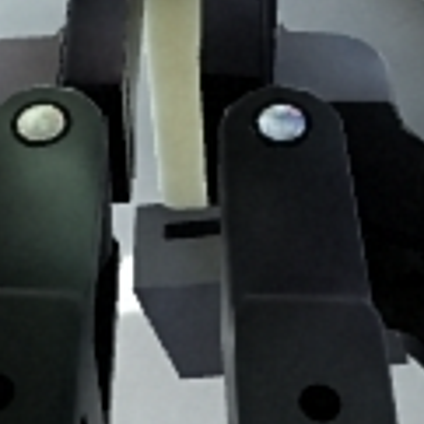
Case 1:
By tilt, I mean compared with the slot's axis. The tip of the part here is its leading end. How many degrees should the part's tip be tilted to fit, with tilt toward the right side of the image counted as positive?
11°

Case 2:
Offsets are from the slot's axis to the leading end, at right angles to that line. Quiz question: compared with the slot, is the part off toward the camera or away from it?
Away from it

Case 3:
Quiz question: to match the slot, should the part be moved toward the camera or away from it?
Toward it

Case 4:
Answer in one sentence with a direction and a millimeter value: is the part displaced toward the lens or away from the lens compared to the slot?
It is displaced 2 mm away from the lens.

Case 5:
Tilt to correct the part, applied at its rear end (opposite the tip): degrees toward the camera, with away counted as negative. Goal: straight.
-4°

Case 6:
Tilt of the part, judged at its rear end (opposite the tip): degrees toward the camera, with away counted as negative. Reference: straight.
4°

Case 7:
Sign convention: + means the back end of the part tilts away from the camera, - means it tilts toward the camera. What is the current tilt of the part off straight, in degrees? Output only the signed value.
-4
